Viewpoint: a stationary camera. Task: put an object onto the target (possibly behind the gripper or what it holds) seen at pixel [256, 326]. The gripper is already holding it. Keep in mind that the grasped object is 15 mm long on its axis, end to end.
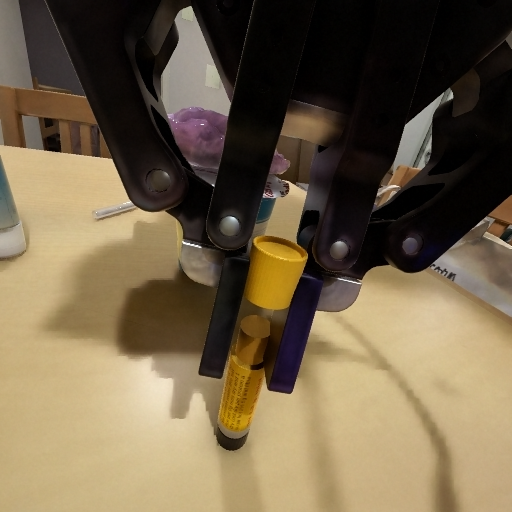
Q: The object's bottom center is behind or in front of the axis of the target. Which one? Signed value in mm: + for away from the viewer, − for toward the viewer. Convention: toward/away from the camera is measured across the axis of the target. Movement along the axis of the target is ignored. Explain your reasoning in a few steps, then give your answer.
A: Bottom at (266, 294), target at (256, 326)
Gap along the axis ≈ 19.7 mm
Pushed straight on, it lands at (254, 343)
Its miss has a component of 17.7 px toward the viewer
Scale that way ≈ 2.09 px/mm
Offset = 17.7 / 2.09 = 8.5 mm
So: -8.5

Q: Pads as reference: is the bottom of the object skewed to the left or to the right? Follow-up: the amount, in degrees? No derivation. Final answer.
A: 0 deg

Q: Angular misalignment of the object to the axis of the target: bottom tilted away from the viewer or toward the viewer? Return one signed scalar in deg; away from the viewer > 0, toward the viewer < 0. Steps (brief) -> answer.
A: If it were straight, the object would be seen about 56° from end-on
It's seen about 59° from end-on
Its rear end leans 59 - 56 = 3° away from the viewer, so its bottom points toward the viewer
So: -3
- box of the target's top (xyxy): [240, 315, 272, 338]
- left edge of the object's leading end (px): (240, 286)
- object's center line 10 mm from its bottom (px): (275, 264)
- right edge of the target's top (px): (272, 330)
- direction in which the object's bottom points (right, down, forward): [-0.24, 0.89, 0.40]
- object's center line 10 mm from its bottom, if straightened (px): (273, 264)
